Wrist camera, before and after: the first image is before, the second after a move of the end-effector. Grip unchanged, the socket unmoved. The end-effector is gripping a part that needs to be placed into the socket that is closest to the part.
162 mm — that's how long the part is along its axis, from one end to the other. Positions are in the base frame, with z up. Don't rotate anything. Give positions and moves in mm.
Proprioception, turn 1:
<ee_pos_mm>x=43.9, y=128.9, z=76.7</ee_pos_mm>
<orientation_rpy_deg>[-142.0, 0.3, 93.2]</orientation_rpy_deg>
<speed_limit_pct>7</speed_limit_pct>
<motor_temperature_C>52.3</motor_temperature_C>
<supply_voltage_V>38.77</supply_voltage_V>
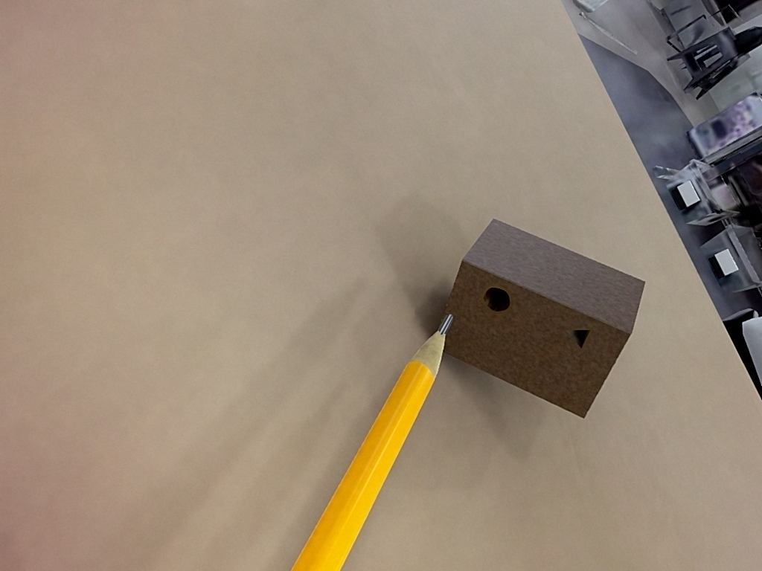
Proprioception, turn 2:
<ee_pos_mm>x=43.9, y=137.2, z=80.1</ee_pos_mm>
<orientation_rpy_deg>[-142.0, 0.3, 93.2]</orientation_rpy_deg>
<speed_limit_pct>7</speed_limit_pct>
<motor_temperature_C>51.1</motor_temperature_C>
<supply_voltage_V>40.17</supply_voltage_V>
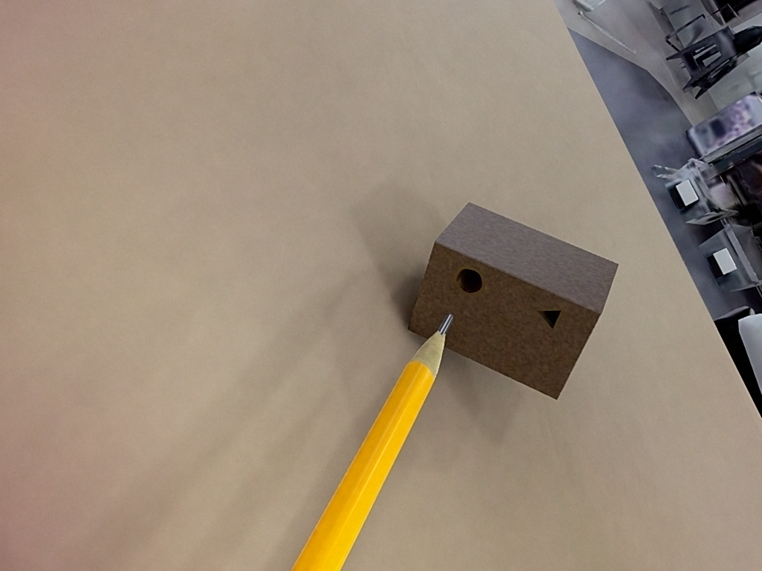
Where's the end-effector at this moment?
x=43.9, y=137.2, z=80.1

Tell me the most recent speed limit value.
7%

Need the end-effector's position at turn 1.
x=43.9, y=128.9, z=76.7

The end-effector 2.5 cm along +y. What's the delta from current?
x=0.0, y=25.0, z=0.0
